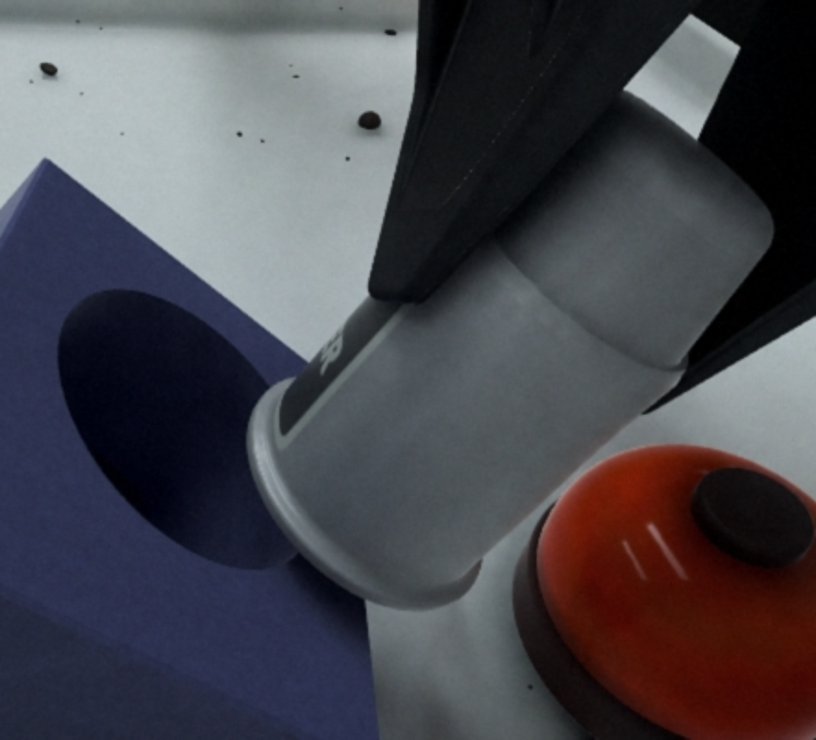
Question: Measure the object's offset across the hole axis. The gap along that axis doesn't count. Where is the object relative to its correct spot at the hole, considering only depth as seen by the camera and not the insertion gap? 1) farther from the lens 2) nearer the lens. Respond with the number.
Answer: 1
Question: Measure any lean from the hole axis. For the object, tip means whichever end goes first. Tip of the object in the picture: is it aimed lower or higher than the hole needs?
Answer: lower
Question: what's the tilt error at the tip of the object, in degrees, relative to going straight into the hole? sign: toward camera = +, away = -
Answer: -9°
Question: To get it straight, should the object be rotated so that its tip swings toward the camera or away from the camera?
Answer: Toward the camera
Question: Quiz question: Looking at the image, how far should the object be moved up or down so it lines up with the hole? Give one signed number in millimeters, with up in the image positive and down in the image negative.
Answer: +24.6 mm
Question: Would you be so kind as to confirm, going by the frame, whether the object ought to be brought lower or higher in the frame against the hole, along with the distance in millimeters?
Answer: Higher, 24.6 mm
